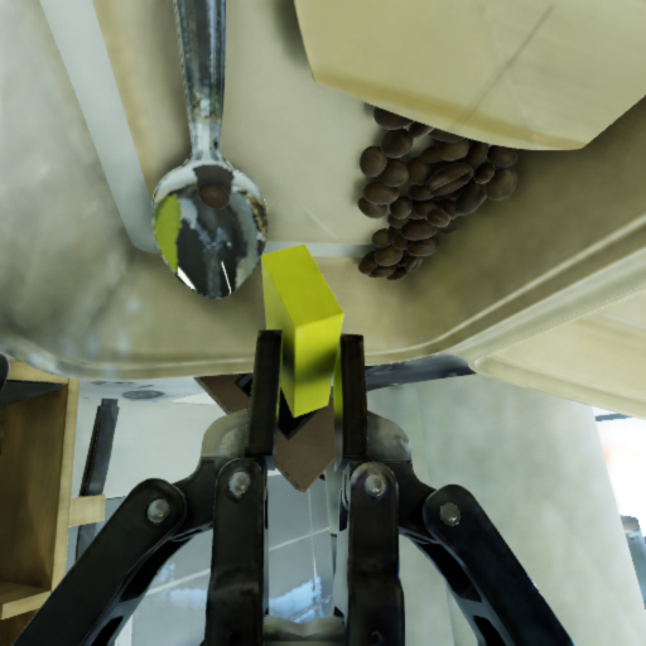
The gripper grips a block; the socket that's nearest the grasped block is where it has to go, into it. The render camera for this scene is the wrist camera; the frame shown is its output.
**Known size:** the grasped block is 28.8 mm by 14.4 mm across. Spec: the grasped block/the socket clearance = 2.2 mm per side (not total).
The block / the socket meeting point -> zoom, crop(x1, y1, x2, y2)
crop(180, 230, 420, 470)
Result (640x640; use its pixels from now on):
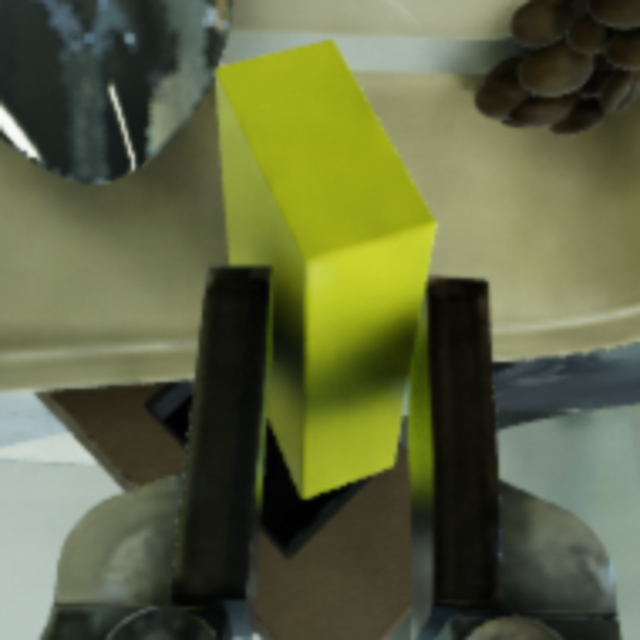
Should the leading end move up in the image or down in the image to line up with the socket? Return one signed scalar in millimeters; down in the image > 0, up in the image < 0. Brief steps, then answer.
Leading end at (312, 400), socket at (259, 440)
Gap along the axis ≈ 29.1 mm
Pushed straight in, it lands at (289, 432)
Its miss has a component of 8.9 px up in the image
Scale that way ≈ 5.8 px/mm
Offset = 8.9 / 5.8 = 1.5 mm
Final answer: 1.5
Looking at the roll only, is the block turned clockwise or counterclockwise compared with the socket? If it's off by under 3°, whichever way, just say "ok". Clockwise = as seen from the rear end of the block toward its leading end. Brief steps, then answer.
Across its leading end, its midline runs from (266, 416) to (356, 385)
Matched to the socket, that would run from (277, 431) to (345, 370)
So it's rolled about 24° clockwise
Final answer: clockwise
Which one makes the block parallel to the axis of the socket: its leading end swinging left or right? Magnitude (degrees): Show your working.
Leading end at (312, 400)
50 mm back along its center line: (320, 190)
If it were straight, that would be at (375, 312)
The difference has a component of 53.2 px left
At about 9.07 px/mm, that's 53.2 / 9.07 = 5.9 mm
Its rear end leans asin(5.9 / 50) = 7° that way, so its leading end points right
Final answer: left, 7°
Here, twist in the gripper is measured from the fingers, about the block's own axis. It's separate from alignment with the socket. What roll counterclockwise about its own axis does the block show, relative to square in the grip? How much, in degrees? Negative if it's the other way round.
23
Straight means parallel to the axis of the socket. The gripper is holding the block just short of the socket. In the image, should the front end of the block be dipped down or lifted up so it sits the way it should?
up
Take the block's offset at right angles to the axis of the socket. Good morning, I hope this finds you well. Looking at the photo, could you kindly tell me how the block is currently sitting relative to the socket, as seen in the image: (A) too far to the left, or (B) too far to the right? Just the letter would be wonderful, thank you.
B
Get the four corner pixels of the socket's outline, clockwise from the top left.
(151, 407), (233, 335), (365, 472), (286, 551)
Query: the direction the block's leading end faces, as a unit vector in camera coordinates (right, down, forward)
[-0.07, 0.58, 0.81]
